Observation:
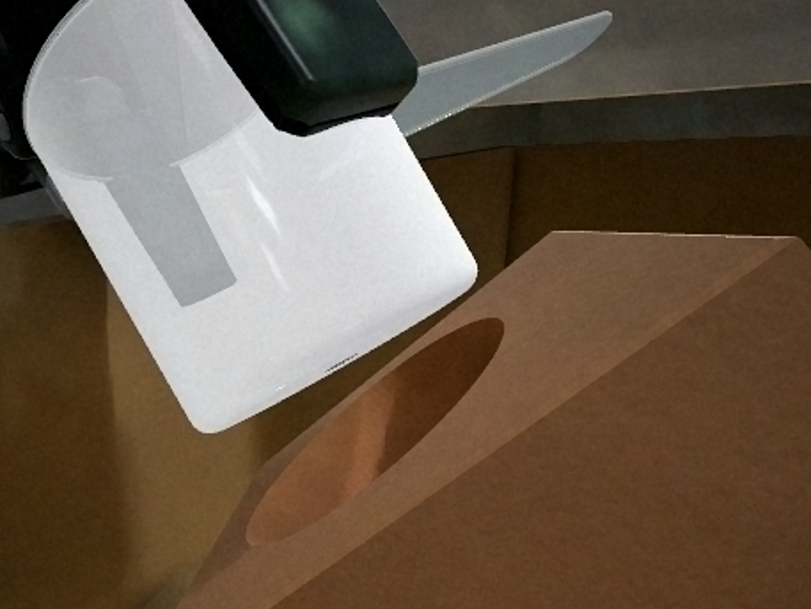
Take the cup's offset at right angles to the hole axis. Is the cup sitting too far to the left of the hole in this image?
No
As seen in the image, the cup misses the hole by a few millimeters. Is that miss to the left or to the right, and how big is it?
To the right, 3 mm
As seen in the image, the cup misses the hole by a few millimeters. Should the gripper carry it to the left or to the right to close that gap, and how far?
To the left, 3 mm
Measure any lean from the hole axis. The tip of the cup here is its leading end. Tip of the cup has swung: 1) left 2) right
1
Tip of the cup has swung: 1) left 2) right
1
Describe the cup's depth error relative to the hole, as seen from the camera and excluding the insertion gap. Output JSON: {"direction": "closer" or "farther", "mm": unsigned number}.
{"direction": "closer", "mm": 2}
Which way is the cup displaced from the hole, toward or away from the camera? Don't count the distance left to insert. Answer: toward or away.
toward
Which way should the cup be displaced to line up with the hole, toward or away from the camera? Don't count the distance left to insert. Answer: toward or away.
away
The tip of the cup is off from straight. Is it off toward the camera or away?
toward
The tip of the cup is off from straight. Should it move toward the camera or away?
away
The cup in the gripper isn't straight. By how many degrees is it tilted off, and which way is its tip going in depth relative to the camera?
8°, tip toward the camera
